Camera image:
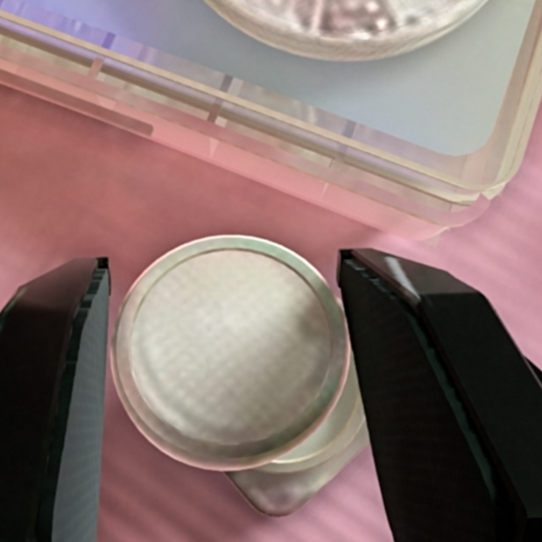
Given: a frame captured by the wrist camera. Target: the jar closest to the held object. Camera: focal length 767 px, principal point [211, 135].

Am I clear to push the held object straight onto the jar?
Not yet. Swing the held object's rear end 4° to the left and 13° toward the bottom of the picture, pivoting on its leading end. Move the held object 8.0 mm to the right and 3.6 mm toward the bottom of the picture. Then guide it straight on.
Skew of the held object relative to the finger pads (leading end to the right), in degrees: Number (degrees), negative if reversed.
0
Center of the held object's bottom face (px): [229, 353]
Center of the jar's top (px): [283, 381]
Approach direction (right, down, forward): [0.02, 0.30, 0.95]
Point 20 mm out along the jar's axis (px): [294, 381]
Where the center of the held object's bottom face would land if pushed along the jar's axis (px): [229, 355]
